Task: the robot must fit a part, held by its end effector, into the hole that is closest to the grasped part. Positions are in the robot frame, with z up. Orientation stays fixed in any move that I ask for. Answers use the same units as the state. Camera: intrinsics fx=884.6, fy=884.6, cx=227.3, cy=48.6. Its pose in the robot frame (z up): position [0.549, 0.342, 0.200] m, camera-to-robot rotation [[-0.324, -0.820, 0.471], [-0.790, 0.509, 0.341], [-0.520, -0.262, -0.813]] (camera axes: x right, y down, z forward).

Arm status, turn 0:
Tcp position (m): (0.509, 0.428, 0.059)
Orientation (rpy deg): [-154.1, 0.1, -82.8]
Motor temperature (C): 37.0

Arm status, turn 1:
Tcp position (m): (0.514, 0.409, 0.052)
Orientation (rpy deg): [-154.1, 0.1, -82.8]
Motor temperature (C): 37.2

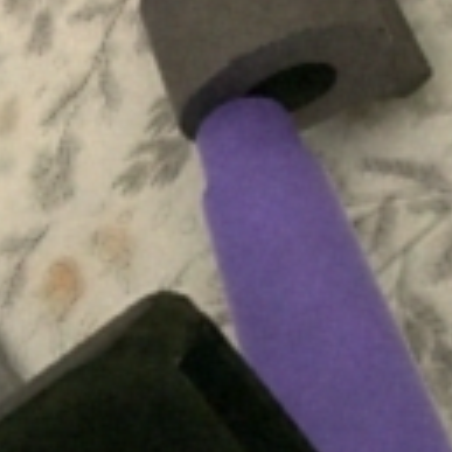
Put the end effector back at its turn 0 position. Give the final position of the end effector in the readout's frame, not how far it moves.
(0.509, 0.428, 0.059)
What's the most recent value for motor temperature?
37.2 C
